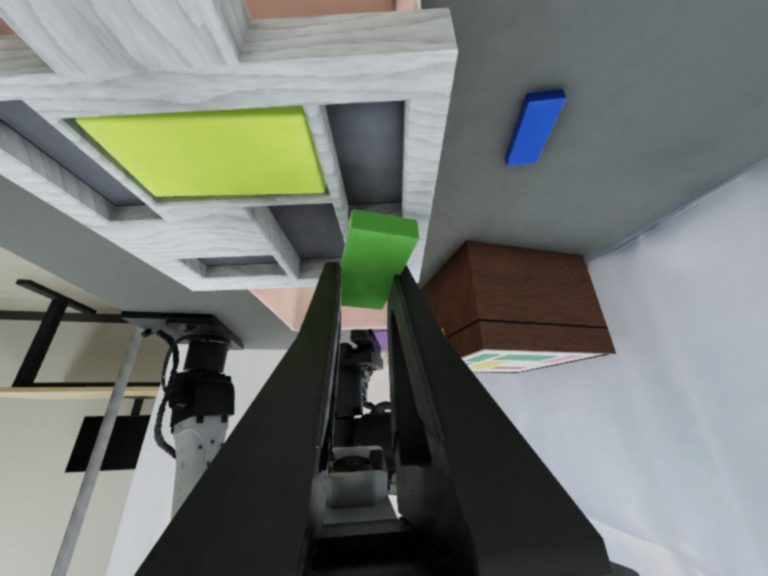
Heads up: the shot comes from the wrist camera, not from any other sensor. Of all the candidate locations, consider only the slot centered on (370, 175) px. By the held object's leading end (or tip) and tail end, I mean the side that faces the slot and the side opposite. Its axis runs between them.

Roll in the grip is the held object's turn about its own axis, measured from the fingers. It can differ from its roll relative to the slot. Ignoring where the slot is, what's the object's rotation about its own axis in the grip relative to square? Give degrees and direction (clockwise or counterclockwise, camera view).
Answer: 7° clockwise
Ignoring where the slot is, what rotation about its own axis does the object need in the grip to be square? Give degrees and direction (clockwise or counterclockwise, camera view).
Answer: 7° counterclockwise
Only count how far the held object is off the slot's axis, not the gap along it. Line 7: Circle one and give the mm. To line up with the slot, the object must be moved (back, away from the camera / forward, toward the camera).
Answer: Forward, toward the camera, 17 mm
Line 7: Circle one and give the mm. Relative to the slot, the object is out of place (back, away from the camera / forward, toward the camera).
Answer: Back, away from the camera, 17 mm
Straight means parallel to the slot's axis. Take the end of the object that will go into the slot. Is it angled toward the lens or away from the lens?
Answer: Away from the lens
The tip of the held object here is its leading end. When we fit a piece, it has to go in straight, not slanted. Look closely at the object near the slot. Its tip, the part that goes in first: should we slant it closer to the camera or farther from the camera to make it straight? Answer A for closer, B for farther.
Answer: A
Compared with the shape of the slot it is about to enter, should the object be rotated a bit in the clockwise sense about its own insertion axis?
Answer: No
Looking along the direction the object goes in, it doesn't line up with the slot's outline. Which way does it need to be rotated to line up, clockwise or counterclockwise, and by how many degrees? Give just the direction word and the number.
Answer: counterclockwise 16
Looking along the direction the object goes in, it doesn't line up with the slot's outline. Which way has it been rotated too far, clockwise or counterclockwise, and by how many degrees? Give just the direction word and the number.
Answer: clockwise 16
